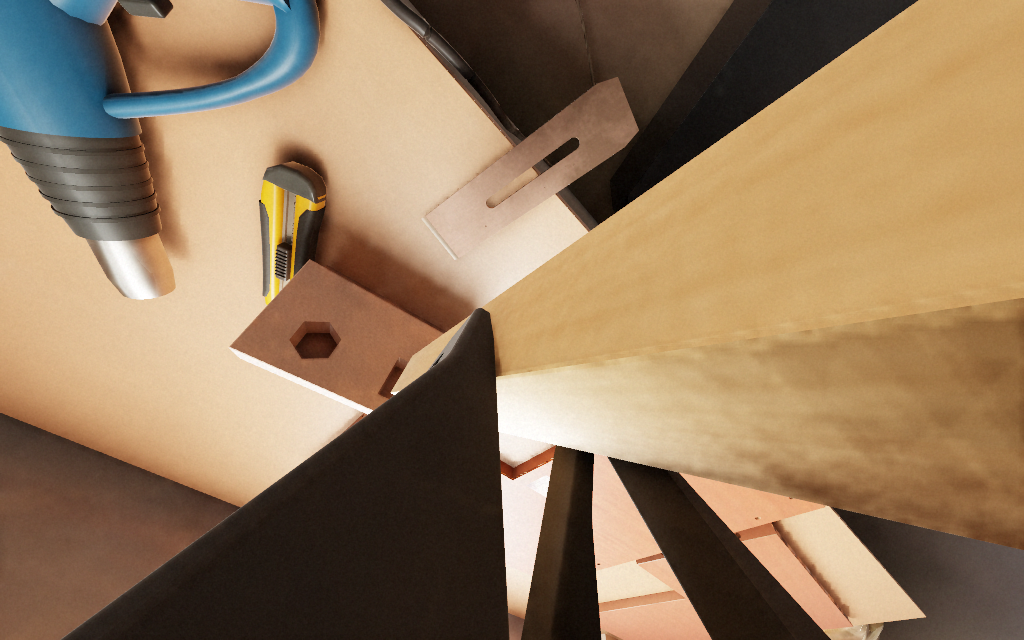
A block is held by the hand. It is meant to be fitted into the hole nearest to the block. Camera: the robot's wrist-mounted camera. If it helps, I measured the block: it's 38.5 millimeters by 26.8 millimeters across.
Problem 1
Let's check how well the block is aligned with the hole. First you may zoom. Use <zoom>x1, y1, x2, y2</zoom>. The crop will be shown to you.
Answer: <zoom>330, 250, 590, 510</zoom>
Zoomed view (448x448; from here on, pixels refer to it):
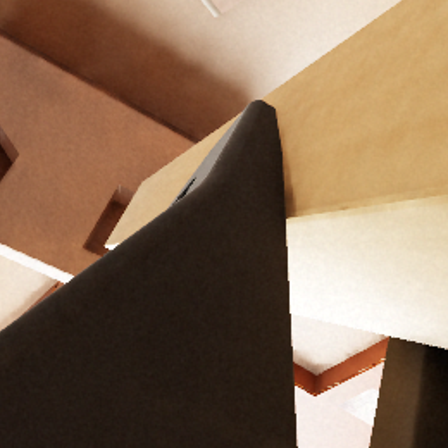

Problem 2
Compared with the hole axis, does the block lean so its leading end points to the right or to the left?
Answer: Right

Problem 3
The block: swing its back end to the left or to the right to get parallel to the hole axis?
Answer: Right

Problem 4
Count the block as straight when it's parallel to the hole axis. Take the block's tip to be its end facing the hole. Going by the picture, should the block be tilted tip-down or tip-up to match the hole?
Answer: tip-down

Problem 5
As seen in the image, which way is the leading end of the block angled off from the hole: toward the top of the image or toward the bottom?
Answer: top

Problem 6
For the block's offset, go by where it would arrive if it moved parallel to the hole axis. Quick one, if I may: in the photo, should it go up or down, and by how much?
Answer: Up, 7.2 mm

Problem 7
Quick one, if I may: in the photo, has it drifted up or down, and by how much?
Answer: Down, 7.2 mm
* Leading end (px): (169, 236)
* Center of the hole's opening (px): (145, 236)
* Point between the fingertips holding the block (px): (347, 190)
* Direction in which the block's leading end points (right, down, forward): [-0.45, 0.22, 0.87]

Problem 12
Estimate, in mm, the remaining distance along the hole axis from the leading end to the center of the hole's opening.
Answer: Can't tell exactly from nearly end-on: about 41 to 68 mm. A look from the side would help.
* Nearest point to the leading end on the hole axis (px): (172, 217)
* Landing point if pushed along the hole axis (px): (142, 252)
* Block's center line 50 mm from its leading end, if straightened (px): (212, 212)
